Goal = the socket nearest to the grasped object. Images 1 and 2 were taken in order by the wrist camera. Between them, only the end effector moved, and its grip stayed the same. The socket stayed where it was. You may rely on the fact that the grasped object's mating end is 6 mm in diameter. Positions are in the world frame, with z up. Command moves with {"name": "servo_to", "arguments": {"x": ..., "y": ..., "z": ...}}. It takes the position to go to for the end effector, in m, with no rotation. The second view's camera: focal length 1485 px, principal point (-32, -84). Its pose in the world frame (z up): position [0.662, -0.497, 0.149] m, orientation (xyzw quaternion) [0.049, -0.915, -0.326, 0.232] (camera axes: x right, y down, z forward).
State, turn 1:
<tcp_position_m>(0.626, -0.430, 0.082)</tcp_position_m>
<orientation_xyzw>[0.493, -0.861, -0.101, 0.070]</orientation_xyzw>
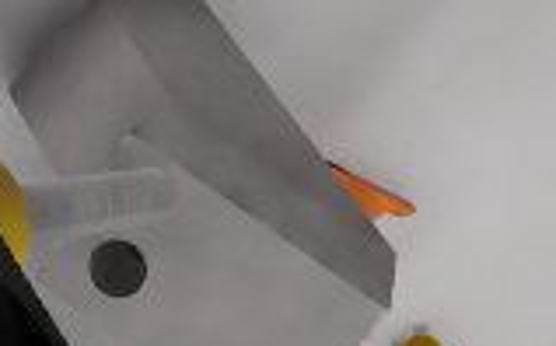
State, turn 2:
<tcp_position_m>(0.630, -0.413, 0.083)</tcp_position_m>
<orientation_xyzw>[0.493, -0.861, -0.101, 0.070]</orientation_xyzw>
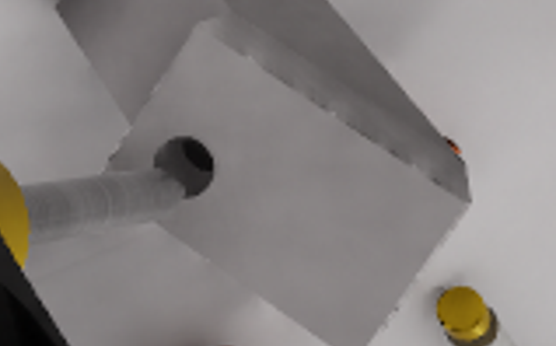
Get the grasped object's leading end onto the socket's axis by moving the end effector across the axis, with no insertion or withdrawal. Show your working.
Now at (0.630, -0.413, 0.083)
Move by (0.000, -0.001, -0.001)
x: 0.630 + 0.000 = 0.630
y: -0.413 - 0.001 = -0.414
z: 0.083 - 0.001 = 0.082
Final answer: {"name": "servo_to", "arguments": {"x": 0.630, "y": -0.414, "z": 0.082}}

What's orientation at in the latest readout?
[0.493, -0.861, -0.101, 0.070]

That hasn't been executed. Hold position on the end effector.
{"name": "servo_to", "arguments": {"x": 0.630, "y": -0.413, "z": 0.083}}
